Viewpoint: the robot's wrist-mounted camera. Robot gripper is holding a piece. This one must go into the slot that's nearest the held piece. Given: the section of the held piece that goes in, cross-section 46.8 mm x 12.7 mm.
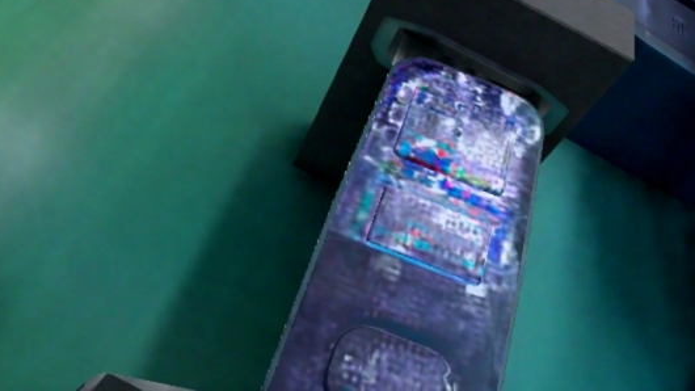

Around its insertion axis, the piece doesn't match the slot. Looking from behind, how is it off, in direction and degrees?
Counter-clockwise by 6°
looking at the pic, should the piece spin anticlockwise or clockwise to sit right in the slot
clockwise
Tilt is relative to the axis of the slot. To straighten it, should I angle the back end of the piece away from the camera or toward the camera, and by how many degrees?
Toward the camera, 5 degrees
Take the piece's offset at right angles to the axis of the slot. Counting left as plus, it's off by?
-0.9 mm
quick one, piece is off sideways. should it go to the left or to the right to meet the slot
to the left
